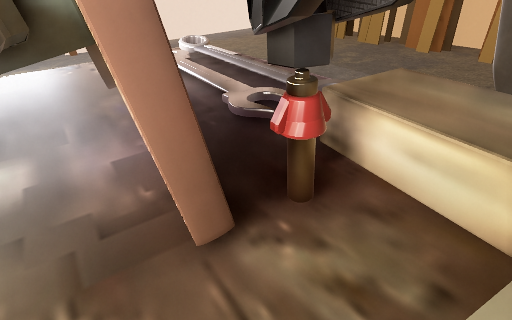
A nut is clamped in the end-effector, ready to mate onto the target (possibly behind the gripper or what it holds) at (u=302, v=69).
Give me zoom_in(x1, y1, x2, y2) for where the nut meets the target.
zoom_in(240, 0, 340, 100)
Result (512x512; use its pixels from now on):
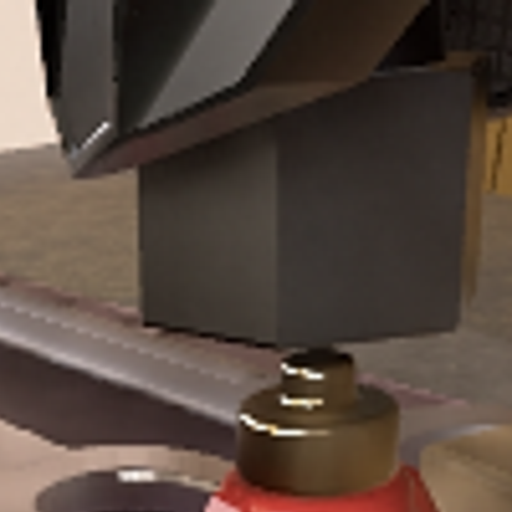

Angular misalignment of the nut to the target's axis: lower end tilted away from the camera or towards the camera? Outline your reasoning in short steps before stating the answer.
Lower end at [312, 311]
10 mm back along its center line: [314, 161]
If it were straight, that would be at [314, 161]
The difference has a component of 0.8 px away from the camera
At about 2.5 px/mm, that's 0.8 / 2.5 = 0.3 mm
Its top leans asin(0.3 / 10) = 2° that way, so its lower end points towards the camera
Answer: Towards

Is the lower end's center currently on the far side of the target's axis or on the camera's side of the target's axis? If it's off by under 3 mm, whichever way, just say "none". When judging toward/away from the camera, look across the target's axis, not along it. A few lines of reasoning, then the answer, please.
Lower end at [312, 311], target at [318, 356]
Gap along the axis ≈ 0.6 mm
Pushed straight on, it lands at [312, 320]
Its miss has a component of 36.1 px away from the camera
Scale that way ≈ 3.81 px/mm
Offset = 36.1 / 3.81 = 9.5 mm
Answer: Far side

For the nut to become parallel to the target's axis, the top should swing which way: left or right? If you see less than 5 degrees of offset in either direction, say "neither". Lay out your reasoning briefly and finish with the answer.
Lower end at [312, 311]
10 mm back along its center line: [314, 161]
If it were straight, that would be at [314, 161]
The difference has a component of 0.4 px right
At about 14.89 px/mm, that's 0.4 / 14.89 = 0.0 mm
Its top leans asin(0.0 / 10) = 0° that way
Answer: neither
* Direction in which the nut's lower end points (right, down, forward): [0.05, 0.88, 0.48]
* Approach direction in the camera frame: [0.06, 0.86, 0.51]
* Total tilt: 2 degrees
